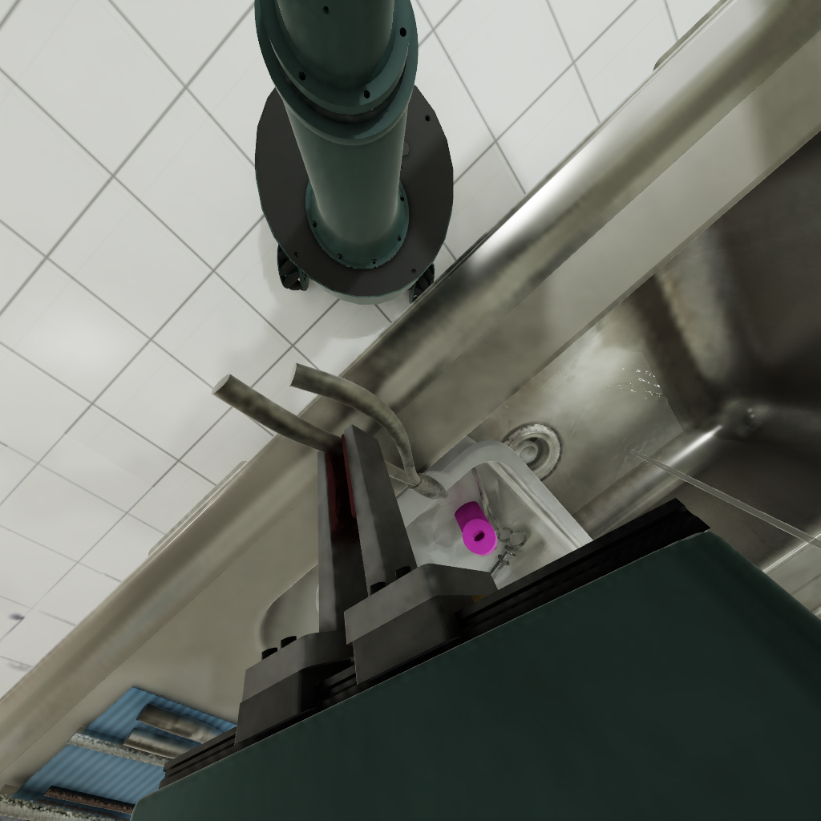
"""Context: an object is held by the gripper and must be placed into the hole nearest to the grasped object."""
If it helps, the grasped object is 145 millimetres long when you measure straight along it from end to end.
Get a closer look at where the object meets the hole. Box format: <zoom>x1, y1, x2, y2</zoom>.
<zoom>420, 470, 520, 570</zoom>
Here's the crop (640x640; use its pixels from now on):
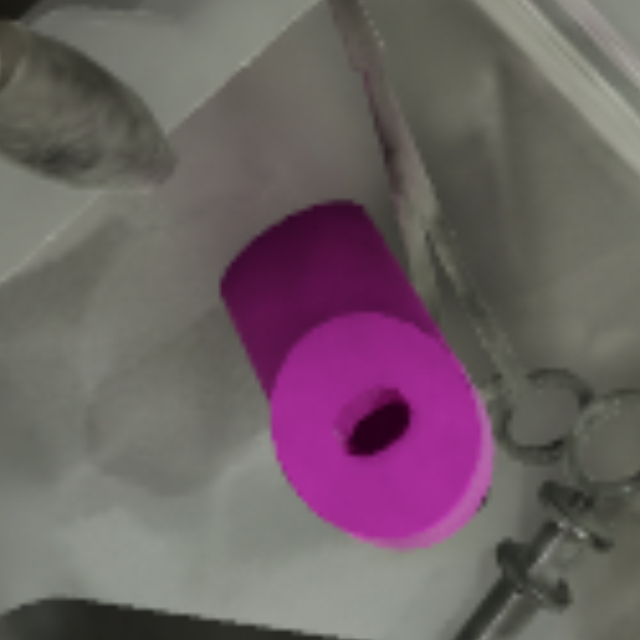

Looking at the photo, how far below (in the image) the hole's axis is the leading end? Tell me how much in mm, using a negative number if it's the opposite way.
-6.0

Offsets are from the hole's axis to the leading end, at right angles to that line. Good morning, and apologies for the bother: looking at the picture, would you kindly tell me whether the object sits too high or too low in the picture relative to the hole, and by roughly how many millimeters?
Too high, by 6.0 mm

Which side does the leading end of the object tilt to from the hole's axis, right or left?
right

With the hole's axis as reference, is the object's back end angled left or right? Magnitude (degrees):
14° left
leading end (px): (151, 168)
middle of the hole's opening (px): (372, 421)
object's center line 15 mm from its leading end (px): (79, 128)
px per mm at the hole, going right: 5.8
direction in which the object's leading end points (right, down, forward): [0.58, 0.49, 0.65]

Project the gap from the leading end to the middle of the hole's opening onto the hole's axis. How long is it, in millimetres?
Hard to tell when looking along the axis: probably 134 to 168 mm. A side view would settle it.
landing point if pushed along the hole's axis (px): (369, 383)
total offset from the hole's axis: 6.0 mm
